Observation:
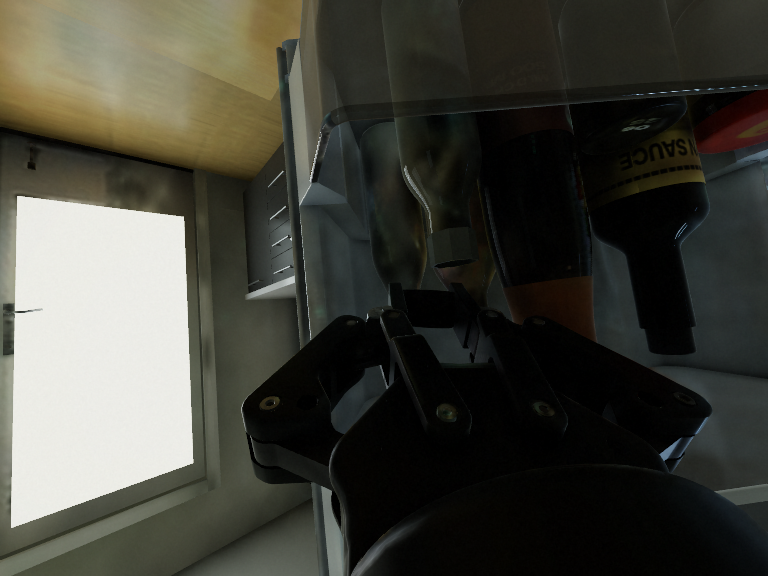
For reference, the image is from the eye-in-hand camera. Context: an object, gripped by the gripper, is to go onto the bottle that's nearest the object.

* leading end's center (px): (427, 290)
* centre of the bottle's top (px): (454, 264)
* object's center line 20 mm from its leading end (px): (426, 326)
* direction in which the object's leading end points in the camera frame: [0.05, -1.00, 0.04]
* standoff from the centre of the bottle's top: 12 mm
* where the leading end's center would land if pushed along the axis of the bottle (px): (425, 270)

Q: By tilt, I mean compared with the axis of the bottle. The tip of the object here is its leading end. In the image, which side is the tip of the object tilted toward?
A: Right

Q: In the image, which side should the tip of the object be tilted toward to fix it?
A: Left

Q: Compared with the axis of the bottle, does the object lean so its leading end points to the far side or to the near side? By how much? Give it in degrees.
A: near side, 1°

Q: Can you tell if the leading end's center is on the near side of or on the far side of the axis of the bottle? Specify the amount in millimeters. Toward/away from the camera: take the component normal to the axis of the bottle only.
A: Can't tell exactly from this view: somewhere between 3 mm to the far side and 18 mm to the far side. A closer look or another angle would help.
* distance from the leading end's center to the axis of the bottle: 18 mm
